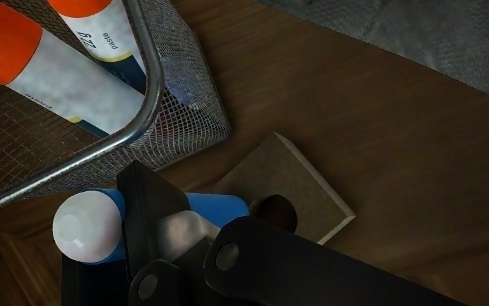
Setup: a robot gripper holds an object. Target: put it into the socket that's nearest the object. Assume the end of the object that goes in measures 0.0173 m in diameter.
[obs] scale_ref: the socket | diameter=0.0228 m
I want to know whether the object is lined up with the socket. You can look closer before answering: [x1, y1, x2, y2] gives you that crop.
[110, 96, 320, 306]
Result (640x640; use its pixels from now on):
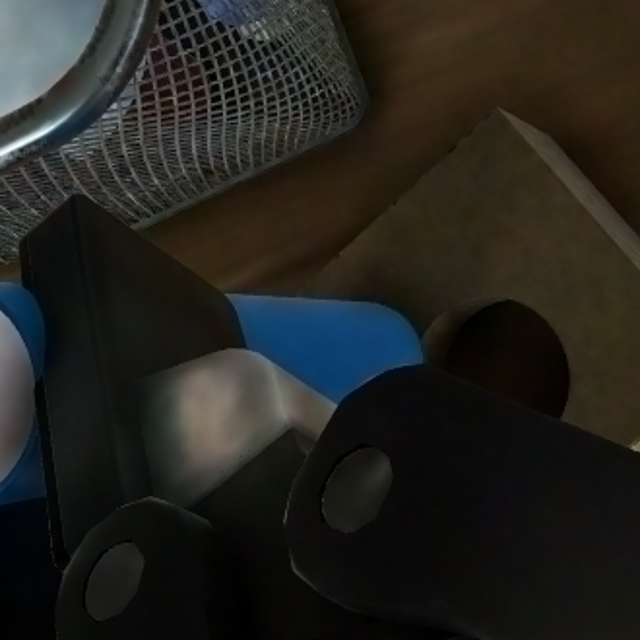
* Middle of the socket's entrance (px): [489, 378]
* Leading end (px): [367, 363]
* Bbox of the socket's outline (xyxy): [412, 296, 569, 461]
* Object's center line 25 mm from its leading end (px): [298, 368]
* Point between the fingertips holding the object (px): [51, 337]
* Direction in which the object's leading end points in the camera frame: [0.32, 0.09, 0.94]
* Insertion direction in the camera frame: [0.33, 0.11, 0.94]
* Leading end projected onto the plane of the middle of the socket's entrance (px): [377, 363]

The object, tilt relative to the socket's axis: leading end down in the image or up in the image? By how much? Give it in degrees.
1° up

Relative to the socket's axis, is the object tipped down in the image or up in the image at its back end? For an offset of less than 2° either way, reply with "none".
none

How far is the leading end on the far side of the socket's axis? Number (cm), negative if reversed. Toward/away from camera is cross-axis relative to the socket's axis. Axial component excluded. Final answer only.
1.66

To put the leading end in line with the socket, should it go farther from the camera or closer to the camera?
Closer
